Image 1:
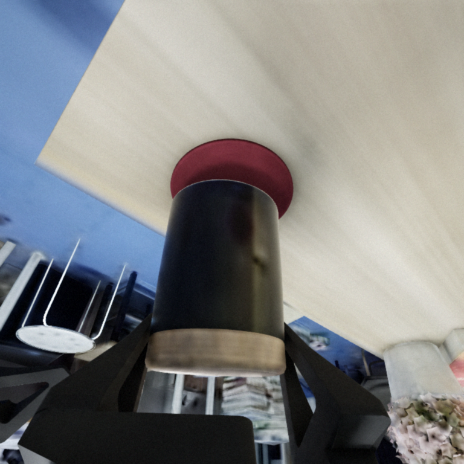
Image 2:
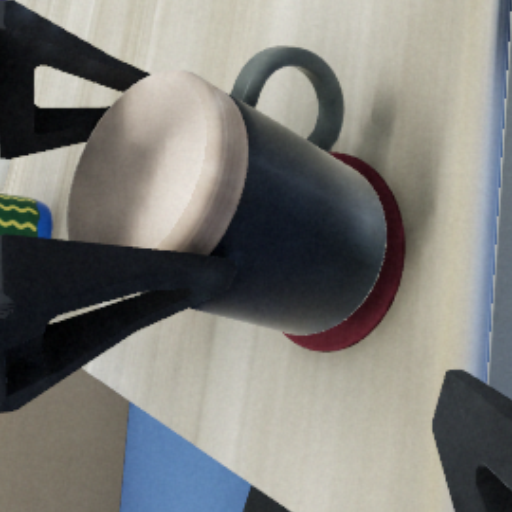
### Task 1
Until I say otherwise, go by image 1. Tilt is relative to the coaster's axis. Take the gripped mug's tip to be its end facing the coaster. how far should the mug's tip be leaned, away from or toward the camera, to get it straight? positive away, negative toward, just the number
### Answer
+12°
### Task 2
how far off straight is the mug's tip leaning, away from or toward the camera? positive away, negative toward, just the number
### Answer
-12°
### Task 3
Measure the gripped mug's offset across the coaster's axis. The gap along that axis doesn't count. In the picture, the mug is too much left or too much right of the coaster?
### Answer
Too much left
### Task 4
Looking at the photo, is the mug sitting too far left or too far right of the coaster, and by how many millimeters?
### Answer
Too far left, 5.1 mm
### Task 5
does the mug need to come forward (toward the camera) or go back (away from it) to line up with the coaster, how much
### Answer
forward, 5.6 mm
